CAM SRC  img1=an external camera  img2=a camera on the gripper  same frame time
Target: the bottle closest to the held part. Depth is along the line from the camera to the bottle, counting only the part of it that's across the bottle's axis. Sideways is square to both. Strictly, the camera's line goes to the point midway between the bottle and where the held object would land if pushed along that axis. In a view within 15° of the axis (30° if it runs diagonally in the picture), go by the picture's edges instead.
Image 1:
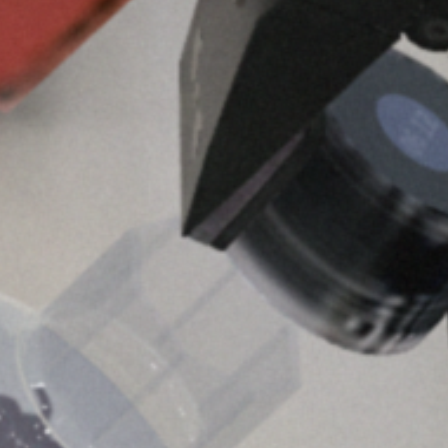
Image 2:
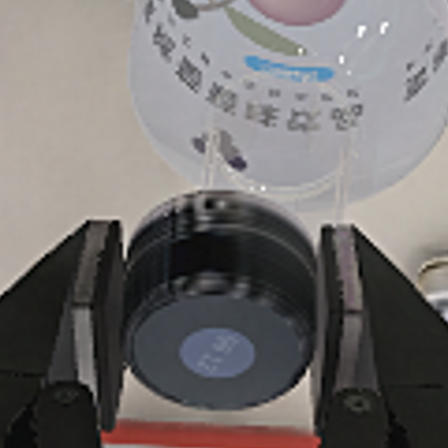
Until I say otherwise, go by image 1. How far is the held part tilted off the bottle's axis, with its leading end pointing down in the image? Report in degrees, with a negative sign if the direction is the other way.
5
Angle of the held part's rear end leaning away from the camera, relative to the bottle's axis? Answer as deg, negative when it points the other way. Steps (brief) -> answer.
If it were straight, the held part would be seen about 61° from end-on
It's seen about 60° from end-on
Its rear end leans 61 - 60 = 1° toward the camera, so its leading end points away from the camera
Answer: -1
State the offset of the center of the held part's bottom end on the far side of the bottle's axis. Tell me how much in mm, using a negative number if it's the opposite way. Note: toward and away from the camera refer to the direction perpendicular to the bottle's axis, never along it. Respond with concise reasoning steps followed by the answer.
Image 1: leading end at (315, 250), bottle at (217, 306)
Image 2: leading end at (221, 261), bottle at (271, 204)
Let g be the gap along the axis, d the offset away from image 1's camera, and s the offset downward in image 1
s ≈ 2.9 mm
In image 1 it looks 12.4 mm out along the axis: 0.87 g + 0.5 d = 12.4
In image 2 it looks -6.8 mm across the axis (right is positive): -0.51 d - 0.86 s = -6.8
Solving: g = 9.4 mm, d = 8.4 mm
Answer: 8.4
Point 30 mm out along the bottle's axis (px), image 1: (390, 147)
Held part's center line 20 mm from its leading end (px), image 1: (418, 134)
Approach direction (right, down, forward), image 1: [-0.62, 0.59, 0.52]
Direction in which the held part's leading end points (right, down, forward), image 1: [-0.55, 0.64, 0.53]
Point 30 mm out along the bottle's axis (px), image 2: (253, 330)
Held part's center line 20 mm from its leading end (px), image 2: (216, 352)
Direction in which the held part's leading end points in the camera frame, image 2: [0.08, -0.65, 0.76]
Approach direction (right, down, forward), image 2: [0.16, -0.62, 0.77]
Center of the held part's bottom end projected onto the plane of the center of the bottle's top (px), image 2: (228, 224)
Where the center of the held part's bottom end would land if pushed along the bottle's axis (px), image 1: (262, 299)
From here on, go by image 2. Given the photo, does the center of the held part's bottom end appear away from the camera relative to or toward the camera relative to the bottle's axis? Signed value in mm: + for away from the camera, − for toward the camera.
5.9
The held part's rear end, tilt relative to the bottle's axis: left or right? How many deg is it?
Right, 5°
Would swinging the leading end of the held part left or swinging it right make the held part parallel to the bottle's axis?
Right
